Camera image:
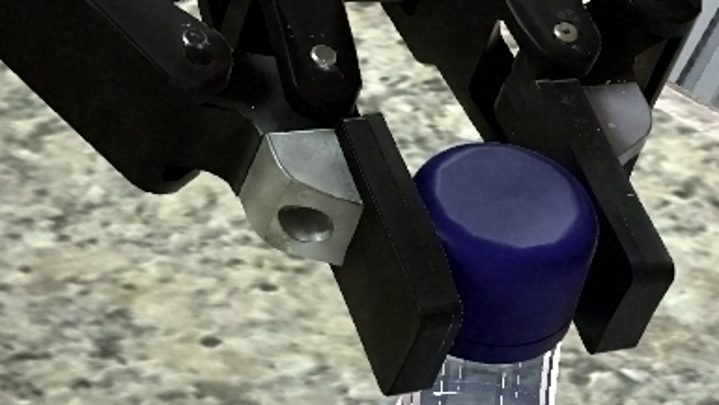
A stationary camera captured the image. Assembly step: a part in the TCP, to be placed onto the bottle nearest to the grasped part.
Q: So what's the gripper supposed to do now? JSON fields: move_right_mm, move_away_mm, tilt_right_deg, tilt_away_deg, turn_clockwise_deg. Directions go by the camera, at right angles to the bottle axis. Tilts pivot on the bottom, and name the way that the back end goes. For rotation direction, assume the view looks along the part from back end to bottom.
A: {"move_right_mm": 1.8, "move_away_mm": 0.4, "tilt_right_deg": -8, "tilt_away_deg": 14, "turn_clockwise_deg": 0}
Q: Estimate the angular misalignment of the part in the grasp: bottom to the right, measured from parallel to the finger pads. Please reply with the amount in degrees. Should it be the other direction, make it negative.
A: -1
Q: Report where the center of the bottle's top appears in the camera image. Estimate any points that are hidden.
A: [486, 332]
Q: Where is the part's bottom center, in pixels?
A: [478, 296]
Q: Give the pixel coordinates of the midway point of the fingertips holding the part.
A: [531, 337]
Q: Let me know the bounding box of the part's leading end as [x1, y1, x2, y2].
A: [384, 230, 571, 366]
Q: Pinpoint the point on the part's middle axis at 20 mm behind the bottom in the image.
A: [507, 200]
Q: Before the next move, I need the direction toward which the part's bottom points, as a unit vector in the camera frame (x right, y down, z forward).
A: [-0.21, 0.74, 0.64]
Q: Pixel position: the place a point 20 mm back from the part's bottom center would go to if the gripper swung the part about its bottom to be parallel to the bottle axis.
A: [490, 179]
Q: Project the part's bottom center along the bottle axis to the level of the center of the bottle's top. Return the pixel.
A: [474, 332]
